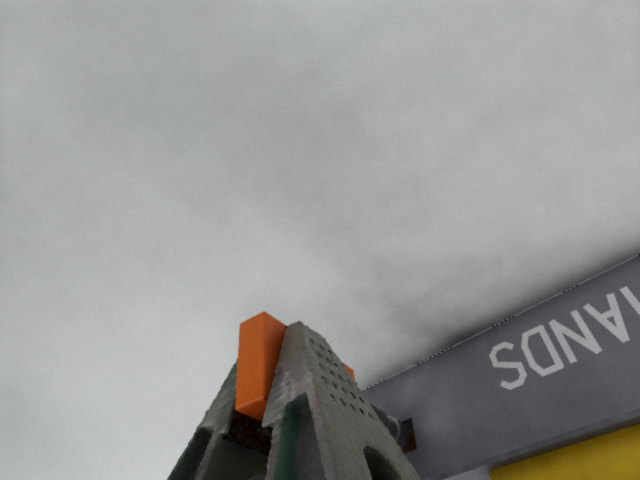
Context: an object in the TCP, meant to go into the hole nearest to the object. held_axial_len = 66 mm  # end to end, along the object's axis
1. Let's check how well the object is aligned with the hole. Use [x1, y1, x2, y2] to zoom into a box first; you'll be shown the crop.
[380, 380, 480, 480]
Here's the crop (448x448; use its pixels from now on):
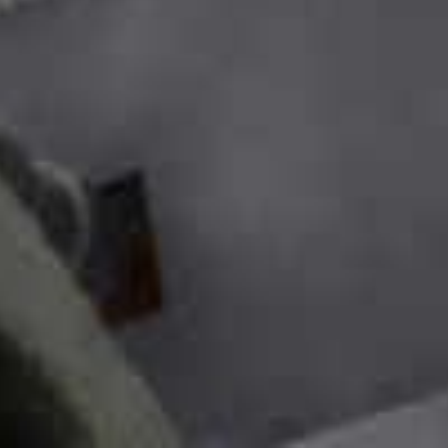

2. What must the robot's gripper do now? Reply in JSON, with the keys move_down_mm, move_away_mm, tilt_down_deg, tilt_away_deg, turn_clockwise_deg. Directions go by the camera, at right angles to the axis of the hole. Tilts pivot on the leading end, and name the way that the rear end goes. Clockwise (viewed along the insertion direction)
{"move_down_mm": -0.1, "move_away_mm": 0.4, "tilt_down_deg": -1, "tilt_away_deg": 13, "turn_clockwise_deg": 0}
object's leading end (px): (78, 250)
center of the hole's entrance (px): (97, 259)
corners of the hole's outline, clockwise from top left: (35, 214), (142, 168), (166, 308), (51, 352)
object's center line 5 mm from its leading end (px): (44, 231)
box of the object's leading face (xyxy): [25, 187, 133, 315]
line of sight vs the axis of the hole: 41 deg
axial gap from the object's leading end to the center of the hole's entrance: 2.5 mm
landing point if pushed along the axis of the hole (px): (101, 262)
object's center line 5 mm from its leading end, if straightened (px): (31, 223)
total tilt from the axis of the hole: 13 deg
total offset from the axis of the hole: 0.4 mm
